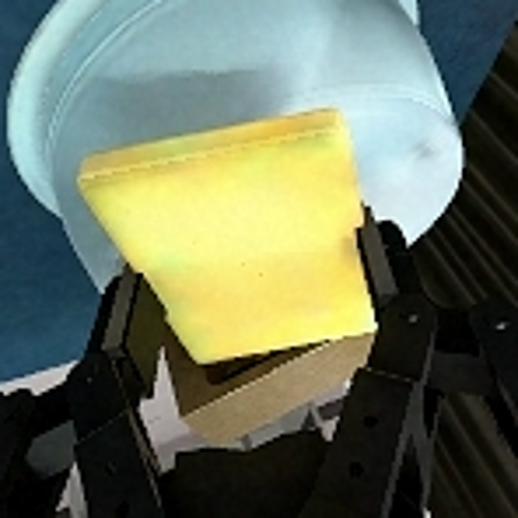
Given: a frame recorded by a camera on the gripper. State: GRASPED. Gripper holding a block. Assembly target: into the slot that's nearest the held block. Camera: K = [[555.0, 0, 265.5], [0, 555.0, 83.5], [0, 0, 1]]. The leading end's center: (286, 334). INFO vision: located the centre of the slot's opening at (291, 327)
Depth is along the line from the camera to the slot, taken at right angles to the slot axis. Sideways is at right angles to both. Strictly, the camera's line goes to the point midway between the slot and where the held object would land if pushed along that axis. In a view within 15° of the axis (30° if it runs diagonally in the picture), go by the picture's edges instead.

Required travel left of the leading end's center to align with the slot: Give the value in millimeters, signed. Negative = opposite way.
-3.1
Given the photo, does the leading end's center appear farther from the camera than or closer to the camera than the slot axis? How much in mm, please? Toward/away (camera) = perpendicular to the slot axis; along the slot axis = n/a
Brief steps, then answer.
Leading end at (286, 334), slot at (291, 327)
Gap along the axis ≈ 3.0 mm
Pushed straight in, it lands at (287, 337)
Its miss has a component of 6.8 px closer to the camera
Scale that way ≈ 2.67 px/mm
Offset = 6.8 / 2.67 = 2.5 mm
=> closer, 2.5 mm
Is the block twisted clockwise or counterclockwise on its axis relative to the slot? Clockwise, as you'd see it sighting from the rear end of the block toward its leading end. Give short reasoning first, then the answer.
Across its leading end, its midline runs from (197, 351) to (376, 317)
Matched to the slot, that would run from (201, 376) to (366, 295)
So it's rolled about 16° clockwise
=> clockwise
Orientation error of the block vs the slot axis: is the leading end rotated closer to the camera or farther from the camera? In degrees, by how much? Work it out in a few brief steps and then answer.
If it were straight, the block would be seen about 20° from end-on
It's seen about 28° from end-on
Its rear end leans 28 - 20 = 8° farther from the camera, so its leading end points closer to the camera
=> closer, 8°
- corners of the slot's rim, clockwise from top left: (199, 353), (366, 270), (384, 300), (209, 389)
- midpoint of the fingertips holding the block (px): (255, 252)
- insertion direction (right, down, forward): [0.19, 0.67, 0.72]
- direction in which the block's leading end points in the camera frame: [0.21, 0.75, 0.62]
